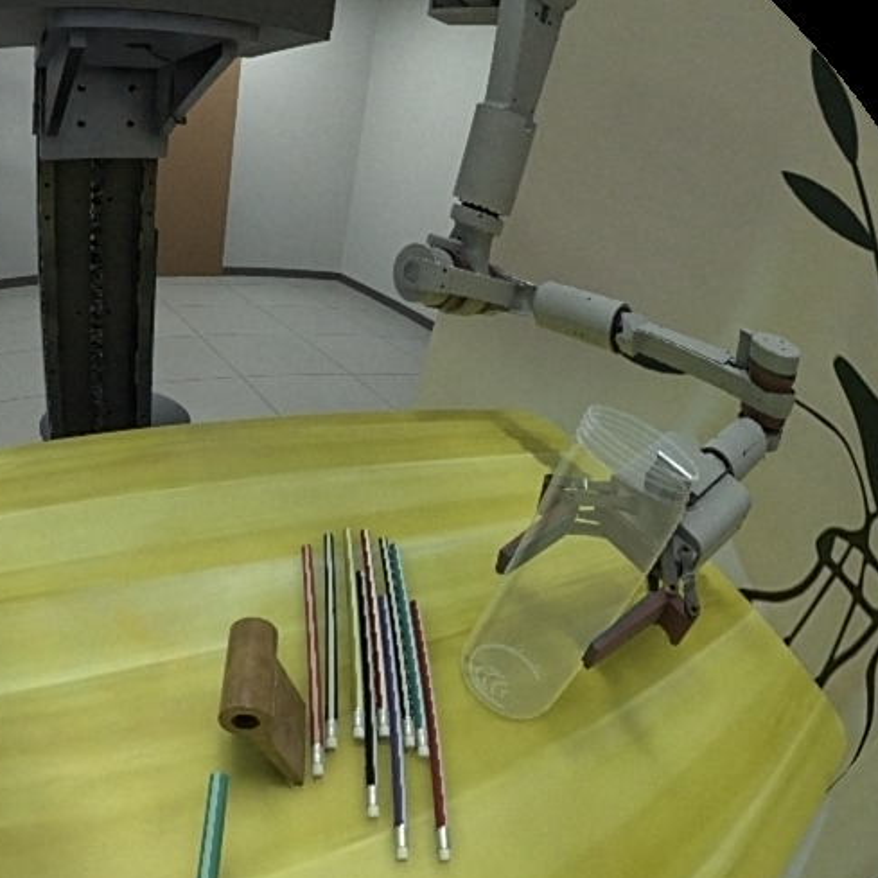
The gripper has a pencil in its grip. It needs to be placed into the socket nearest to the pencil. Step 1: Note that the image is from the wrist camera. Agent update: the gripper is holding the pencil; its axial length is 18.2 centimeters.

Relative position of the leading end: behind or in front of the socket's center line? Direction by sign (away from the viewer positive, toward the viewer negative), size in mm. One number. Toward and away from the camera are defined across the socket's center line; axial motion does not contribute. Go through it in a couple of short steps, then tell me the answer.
Leading end at (219, 776), socket at (245, 722)
Gap along the axis ≈ 31.9 mm
Pushed straight in, it lands at (228, 708)
Its miss has a component of 11.2 px toward the viewer
Scale that way ≈ 1.32 px/mm
Offset = 11.2 / 1.32 = 8.5 mm
Answer: -8.5
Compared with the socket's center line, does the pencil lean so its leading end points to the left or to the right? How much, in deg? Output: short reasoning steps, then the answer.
Leading end at (219, 776)
30 mm back along its center line: (211, 848)
If it were straight, that would be at (210, 849)
The difference has a component of 1.2 px to the right
At about 2.85 px/mm, that's 1.2 / 2.85 = 0.4 mm
Its tail end leans asin(0.4 / 30) = 1° that way, so its leading end points to the left
Answer: left, 1°
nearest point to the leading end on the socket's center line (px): (238, 788)
